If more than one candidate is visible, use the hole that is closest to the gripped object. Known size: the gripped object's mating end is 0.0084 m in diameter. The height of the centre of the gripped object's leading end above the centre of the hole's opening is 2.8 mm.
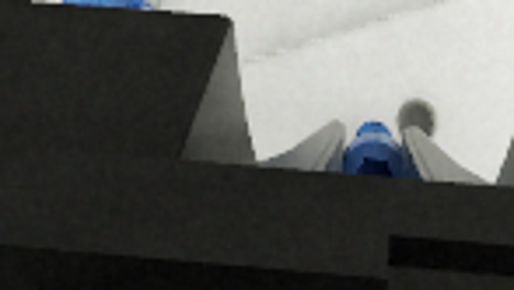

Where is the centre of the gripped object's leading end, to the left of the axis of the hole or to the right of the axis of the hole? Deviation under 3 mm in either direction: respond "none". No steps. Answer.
Left
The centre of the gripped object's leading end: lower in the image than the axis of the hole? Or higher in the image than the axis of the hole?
Lower
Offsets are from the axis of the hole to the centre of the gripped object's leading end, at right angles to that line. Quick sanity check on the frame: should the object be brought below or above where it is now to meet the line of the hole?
Above
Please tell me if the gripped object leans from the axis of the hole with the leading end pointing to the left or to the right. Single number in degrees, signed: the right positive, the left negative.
1
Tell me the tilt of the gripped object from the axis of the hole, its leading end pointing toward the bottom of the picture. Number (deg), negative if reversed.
-12
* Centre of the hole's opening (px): [417, 120]
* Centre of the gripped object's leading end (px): [373, 140]
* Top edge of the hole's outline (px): [416, 98]
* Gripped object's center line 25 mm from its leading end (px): [371, 171]
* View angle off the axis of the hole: 3°
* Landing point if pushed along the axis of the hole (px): [373, 140]
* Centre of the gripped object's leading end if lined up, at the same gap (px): [417, 120]
